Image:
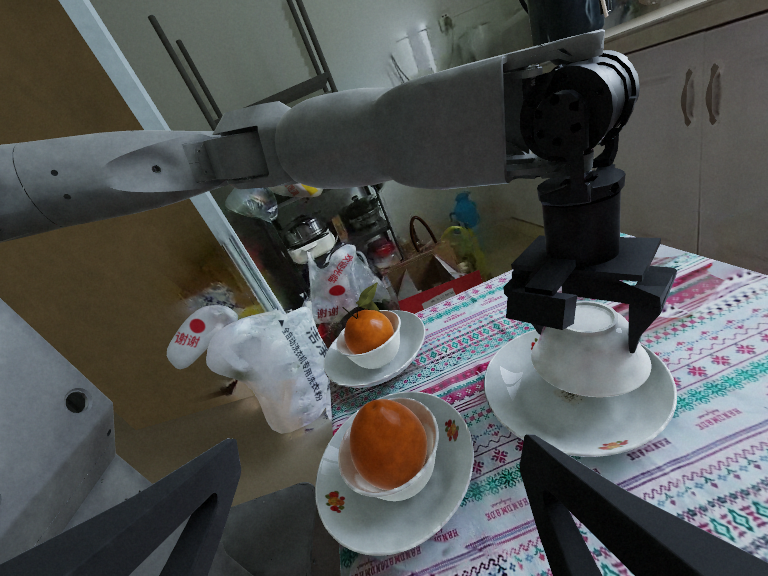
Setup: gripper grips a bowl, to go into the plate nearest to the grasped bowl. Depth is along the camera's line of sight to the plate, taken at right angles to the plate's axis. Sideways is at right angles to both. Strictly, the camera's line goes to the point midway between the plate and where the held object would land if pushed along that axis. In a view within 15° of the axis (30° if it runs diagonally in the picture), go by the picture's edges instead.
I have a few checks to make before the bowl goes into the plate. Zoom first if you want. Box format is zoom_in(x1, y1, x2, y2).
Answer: zoom_in(380, 180, 760, 560)
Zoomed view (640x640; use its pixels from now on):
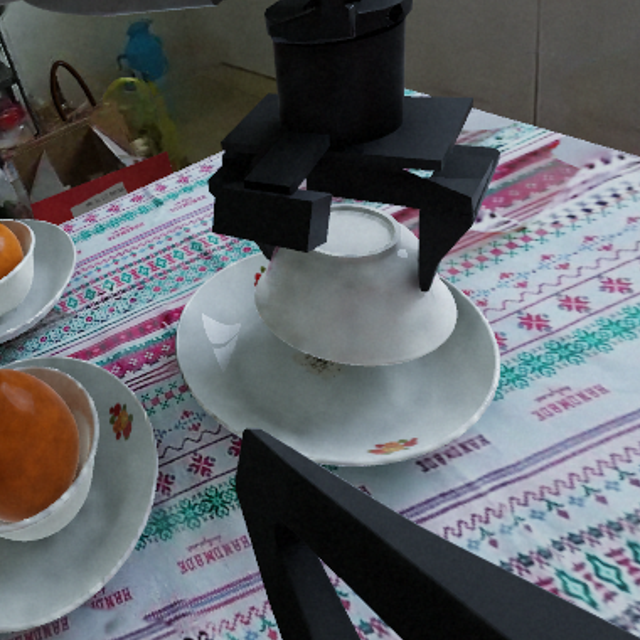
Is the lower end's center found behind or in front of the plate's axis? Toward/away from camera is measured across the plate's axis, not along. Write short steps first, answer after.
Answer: Lower end at (347,300), plate at (315,332)
Gap along the axis ≈ 6.0 mm
Pushed straight in, it lands at (348,307)
Its miss has a component of 25.4 px away from the viewer
Scale that way ≈ 1.17 px/mm
Offset = 25.4 / 1.17 = 21.7 mm
So: behind
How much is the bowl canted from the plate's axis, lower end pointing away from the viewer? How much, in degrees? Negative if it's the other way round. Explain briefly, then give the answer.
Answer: If it were straight, the bowl would be seen about 45° from end-on
It's seen about 48° from end-on
Its upper end leans 48 - 45 = 3° away from the viewer, so its lower end points toward the viewer
So: -3
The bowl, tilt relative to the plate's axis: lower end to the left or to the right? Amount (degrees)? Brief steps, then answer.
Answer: Lower end at (347,300)
50 mm back along its center line: (346,238)
If it were straight, that would be at (339,240)
The difference has a component of 6.9 px to the right
At about 1.9 px/mm, that's 6.9 / 1.9 = 3.6 mm
Its upper end leans asin(3.6 / 50) = 4° that way, so its lower end points to the left
So: left, 4 degrees
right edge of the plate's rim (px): (488,331)
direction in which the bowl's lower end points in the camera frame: [0.29, 0.85, 0.44]
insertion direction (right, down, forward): [0.36, 0.82, 0.44]
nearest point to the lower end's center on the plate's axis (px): (314,326)
